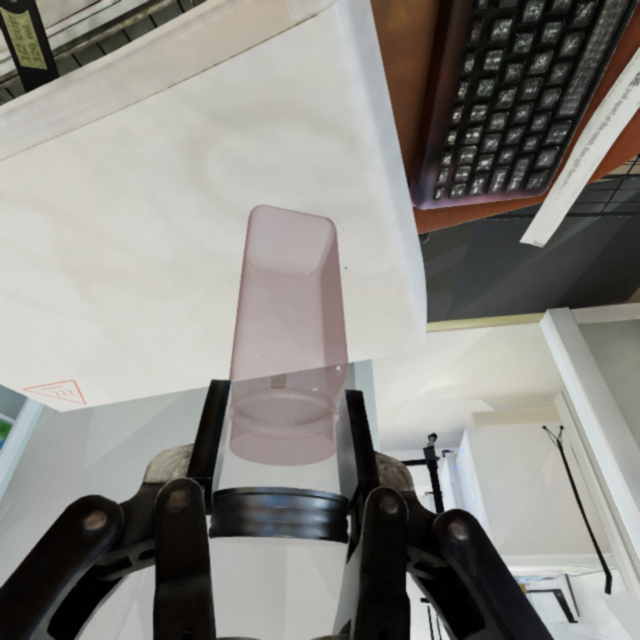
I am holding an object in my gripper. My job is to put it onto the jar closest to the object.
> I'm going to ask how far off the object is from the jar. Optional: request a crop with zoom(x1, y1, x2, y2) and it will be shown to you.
zoom(220, 370, 460, 610)
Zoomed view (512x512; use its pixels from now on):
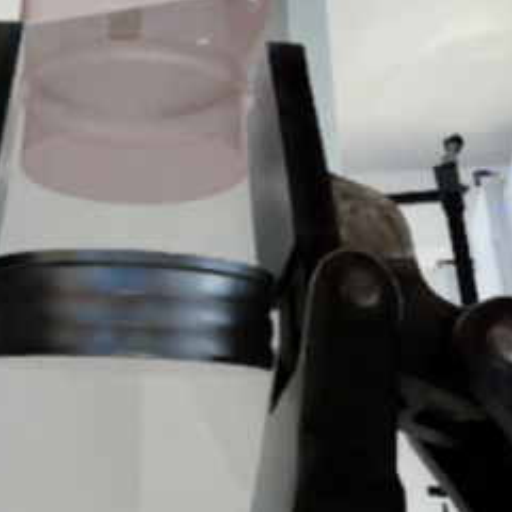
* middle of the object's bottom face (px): (129, 275)
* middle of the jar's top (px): (135, 170)
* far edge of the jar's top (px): (133, 204)
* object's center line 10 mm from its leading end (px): (123, 351)
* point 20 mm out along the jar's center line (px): (127, 306)
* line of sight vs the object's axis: 82°
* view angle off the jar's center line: 72°
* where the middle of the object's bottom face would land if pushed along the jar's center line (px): (136, 169)
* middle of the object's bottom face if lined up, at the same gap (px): (129, 276)

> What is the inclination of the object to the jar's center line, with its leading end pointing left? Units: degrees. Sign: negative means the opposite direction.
-1

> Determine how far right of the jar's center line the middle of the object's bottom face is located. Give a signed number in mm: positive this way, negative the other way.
0.1

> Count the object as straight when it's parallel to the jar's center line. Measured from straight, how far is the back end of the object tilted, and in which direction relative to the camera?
4°, away from the camera
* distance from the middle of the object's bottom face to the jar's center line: 0.6 mm
